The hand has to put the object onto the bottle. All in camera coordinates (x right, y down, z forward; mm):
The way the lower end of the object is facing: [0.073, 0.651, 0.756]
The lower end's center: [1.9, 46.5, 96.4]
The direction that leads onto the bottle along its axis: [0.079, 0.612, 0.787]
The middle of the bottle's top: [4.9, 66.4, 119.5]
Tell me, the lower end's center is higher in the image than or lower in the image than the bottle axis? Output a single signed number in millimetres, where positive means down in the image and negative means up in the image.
-1.5
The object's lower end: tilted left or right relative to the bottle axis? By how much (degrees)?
left, 0.3°
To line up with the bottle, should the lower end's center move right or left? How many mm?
right, 0.6 mm
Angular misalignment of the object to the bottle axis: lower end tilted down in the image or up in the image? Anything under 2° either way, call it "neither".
down
